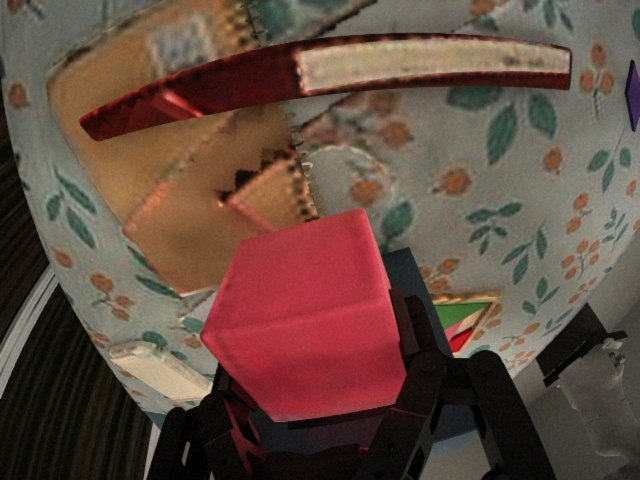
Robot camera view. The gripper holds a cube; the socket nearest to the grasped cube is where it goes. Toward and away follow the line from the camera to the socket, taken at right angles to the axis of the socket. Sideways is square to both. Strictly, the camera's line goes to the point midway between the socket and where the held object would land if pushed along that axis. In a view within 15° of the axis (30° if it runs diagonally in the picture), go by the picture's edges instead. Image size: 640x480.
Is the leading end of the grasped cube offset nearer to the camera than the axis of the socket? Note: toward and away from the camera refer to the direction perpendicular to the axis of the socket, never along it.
yes
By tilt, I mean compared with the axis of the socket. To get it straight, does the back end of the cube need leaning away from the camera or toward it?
Toward the camera
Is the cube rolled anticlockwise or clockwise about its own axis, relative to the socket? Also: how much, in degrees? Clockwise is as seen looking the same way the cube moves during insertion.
2° clockwise
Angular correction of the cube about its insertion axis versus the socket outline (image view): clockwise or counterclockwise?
counterclockwise
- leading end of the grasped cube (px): (341, 358)
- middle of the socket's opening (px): (340, 370)
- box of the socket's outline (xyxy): [286, 313, 409, 430]
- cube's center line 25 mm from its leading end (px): (328, 329)
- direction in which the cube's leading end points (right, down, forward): [0.31, 0.83, 0.47]
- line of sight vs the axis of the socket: 29°
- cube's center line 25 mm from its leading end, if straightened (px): (329, 335)
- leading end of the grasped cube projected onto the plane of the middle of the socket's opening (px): (352, 379)
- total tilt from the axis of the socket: 10°
